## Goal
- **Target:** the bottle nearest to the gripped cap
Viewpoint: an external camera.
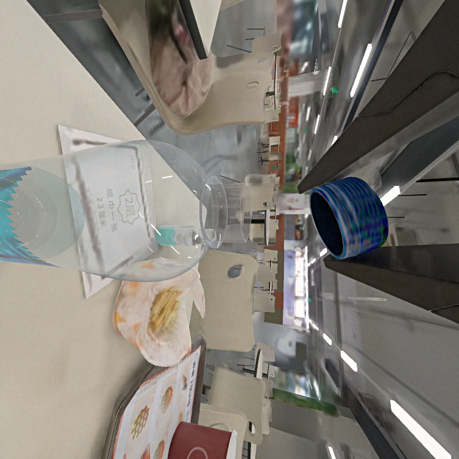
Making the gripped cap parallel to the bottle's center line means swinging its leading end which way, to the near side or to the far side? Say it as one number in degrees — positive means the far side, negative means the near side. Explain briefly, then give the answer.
Leading end at (323, 223)
10 mm back along its center line: (347, 216)
If it were straight, that would be at (350, 224)
The difference has a component of 0.9 px to the far side
At about 0.85 px/mm, that's 0.9 / 0.85 = 1.1 mm
Its rear end leans asin(1.1 / 10) = 6° that way, so its leading end points to the near side
Answer: 6
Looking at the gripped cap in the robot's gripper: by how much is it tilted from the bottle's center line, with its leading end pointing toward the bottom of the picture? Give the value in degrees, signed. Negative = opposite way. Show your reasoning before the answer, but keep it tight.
Leading end at (323, 223)
10 mm back along its center line: (347, 216)
If it were straight, that would be at (350, 224)
The difference has a component of 7.9 px toward the top of the picture
At about 2.36 px/mm, that's 7.9 / 2.36 = 3.3 mm
Its rear end leans asin(3.3 / 10) = 19° that way, so its leading end points toward the bottom of the picture
Answer: 19
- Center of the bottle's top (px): (246, 212)
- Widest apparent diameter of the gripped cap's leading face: 76 px
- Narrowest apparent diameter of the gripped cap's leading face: 24 px
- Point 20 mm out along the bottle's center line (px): (293, 212)
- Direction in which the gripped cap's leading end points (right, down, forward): [-0.93, 0.32, 0.19]
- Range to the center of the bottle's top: 8.1 cm
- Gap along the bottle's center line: 33.0 mm
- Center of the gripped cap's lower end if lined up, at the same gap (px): (328, 212)
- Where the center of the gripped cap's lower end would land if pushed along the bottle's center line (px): (249, 223)
